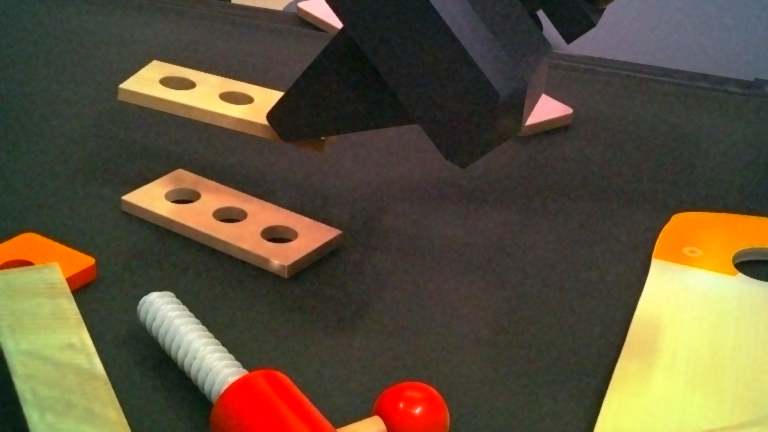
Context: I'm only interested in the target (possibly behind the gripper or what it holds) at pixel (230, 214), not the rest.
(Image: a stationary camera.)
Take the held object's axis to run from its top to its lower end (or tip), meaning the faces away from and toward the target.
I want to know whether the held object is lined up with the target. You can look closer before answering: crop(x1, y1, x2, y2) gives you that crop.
crop(10, 0, 410, 400)
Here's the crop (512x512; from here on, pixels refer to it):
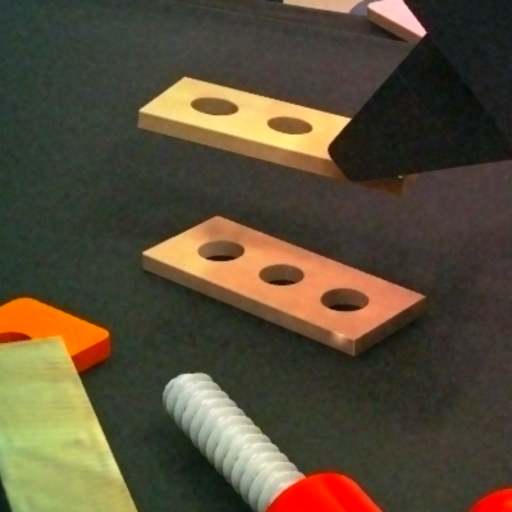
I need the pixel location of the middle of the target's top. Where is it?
(282, 274)
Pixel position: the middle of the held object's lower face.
(287, 143)
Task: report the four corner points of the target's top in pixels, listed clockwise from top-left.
(139, 252), (217, 214), (429, 296), (355, 341)
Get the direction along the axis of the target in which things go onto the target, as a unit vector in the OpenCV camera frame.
[-0.05, 0.88, 0.47]
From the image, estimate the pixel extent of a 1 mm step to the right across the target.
3.9
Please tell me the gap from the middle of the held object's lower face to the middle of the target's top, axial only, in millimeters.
30 mm
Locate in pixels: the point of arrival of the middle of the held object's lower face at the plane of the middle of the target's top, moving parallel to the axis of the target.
(286, 249)
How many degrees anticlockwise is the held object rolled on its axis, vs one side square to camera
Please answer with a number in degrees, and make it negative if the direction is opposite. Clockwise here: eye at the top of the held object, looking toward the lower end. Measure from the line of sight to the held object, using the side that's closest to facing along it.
-18
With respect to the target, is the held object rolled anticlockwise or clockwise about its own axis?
Anticlockwise
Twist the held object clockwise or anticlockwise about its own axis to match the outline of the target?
Clockwise
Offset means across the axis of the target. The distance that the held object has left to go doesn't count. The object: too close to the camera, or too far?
Too far
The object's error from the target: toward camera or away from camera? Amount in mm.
Away from camera, 14 mm.
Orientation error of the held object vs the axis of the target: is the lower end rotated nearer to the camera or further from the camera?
Nearer
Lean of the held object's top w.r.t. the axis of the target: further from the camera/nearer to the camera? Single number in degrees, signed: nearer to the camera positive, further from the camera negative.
-2
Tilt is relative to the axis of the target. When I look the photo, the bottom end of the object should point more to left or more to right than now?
right
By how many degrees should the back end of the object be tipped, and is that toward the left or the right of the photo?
6°, toward the left.
